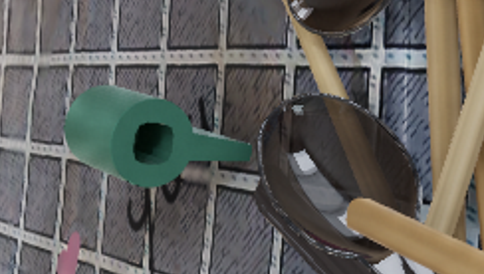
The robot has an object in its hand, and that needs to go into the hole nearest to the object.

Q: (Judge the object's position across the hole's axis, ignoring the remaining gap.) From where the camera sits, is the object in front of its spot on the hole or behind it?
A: in front
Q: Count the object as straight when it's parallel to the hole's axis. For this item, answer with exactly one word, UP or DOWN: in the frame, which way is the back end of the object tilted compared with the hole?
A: DOWN
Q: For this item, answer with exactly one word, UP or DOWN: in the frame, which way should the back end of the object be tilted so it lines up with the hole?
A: UP
